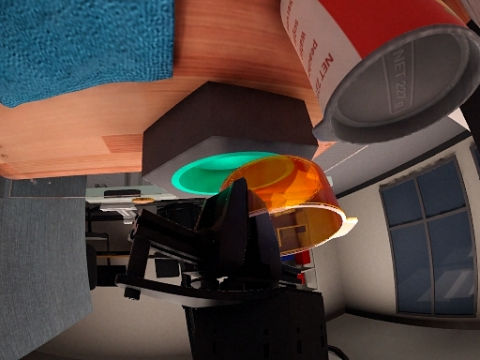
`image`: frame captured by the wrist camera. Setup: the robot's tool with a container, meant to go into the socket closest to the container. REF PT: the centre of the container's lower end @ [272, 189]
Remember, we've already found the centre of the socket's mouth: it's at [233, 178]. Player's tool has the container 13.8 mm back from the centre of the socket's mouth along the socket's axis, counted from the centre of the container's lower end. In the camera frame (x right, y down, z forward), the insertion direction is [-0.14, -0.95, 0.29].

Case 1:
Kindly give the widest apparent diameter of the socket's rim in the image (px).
109

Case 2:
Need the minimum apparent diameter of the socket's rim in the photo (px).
35

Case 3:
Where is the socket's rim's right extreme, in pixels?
[287, 169]

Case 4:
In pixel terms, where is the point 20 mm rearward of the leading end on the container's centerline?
[277, 213]

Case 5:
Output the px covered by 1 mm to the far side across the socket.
0.4

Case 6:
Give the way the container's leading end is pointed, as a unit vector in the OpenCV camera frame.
[-0.08, -0.80, 0.59]

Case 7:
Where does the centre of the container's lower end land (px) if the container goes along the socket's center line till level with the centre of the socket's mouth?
[269, 171]

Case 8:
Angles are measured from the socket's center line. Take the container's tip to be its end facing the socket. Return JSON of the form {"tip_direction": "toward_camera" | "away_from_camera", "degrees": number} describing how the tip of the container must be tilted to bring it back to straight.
{"tip_direction": "toward_camera", "degrees": 20}

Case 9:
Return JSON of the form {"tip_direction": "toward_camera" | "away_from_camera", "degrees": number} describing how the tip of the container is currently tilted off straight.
{"tip_direction": "away_from_camera", "degrees": 20}

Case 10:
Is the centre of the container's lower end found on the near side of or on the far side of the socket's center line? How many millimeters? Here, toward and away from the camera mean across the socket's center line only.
Can't tell exactly from this view: probably between 6 mm to the near side and 5 mm to the far side. I'd look again from closer, or from another side.
